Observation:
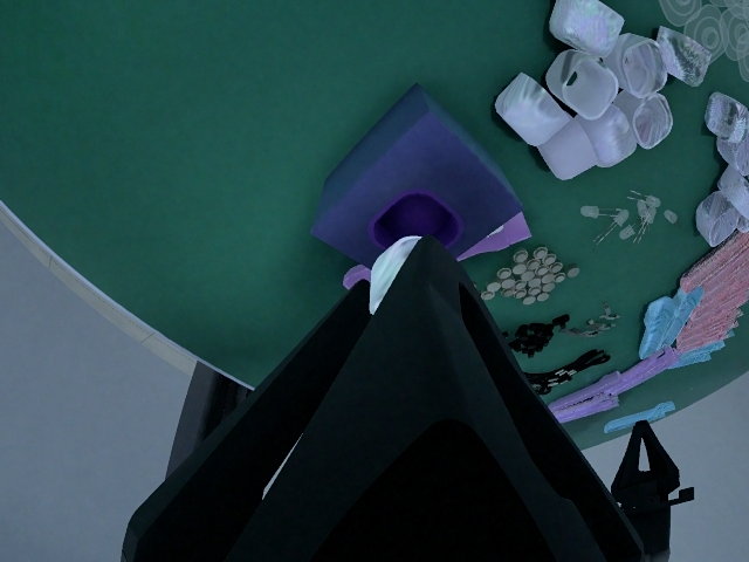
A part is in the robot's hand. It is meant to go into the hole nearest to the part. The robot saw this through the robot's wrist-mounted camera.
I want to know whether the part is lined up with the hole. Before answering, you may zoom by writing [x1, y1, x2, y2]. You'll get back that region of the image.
[310, 130, 480, 300]
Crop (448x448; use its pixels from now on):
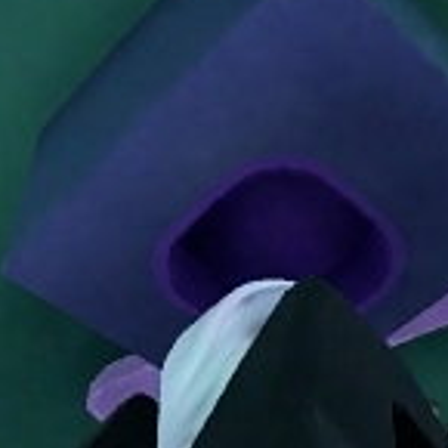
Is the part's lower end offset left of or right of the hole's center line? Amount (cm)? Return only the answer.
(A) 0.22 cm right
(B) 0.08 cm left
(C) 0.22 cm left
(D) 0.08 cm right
C
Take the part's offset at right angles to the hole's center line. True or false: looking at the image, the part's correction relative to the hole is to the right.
True
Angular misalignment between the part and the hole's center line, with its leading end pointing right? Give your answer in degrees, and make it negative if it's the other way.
0
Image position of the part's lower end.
[268, 345]
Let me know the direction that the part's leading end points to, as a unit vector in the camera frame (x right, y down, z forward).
[0.01, -0.73, 0.68]
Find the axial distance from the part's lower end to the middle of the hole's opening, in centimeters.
1.31 cm
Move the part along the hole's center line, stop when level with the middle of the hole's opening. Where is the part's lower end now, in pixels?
[261, 267]
